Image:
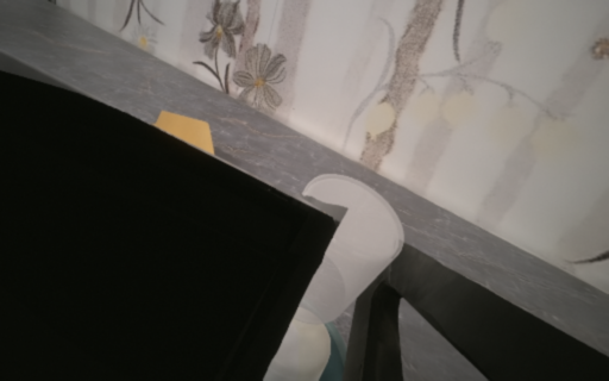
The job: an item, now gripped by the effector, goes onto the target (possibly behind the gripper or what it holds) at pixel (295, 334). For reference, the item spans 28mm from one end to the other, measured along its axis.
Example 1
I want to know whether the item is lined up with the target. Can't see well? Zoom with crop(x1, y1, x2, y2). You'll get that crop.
crop(180, 130, 420, 370)
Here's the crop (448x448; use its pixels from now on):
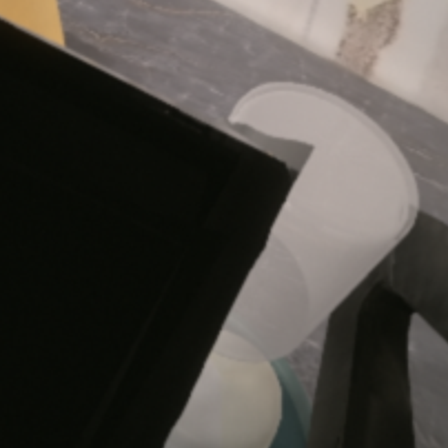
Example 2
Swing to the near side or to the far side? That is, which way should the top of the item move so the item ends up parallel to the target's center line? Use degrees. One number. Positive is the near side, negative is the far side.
-4
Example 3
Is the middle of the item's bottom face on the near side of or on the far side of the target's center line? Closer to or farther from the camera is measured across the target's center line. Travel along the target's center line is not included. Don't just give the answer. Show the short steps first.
Bottom at [235, 277], target at [215, 380]
Gap along the axis ≈ 17.7 mm
Pushed straight on, it lands at [207, 353]
Its miss has a component of 21.6 px to the far side
Scale that way ≈ 5.43 px/mm
Offset = 21.6 / 5.43 = 4.0 mm
Answer: Far side
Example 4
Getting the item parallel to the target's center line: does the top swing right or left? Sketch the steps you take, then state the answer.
Bottom at [235, 277]
20 mm back along its center line: [300, 192]
If it were straight, that would be at [274, 171]
The difference has a component of 31.7 px right
At about 7.91 px/mm, that's 31.7 / 7.91 = 4.0 mm
Its top leans asin(4.0 / 20) = 12° that way, so its bottom points left
Answer: Left
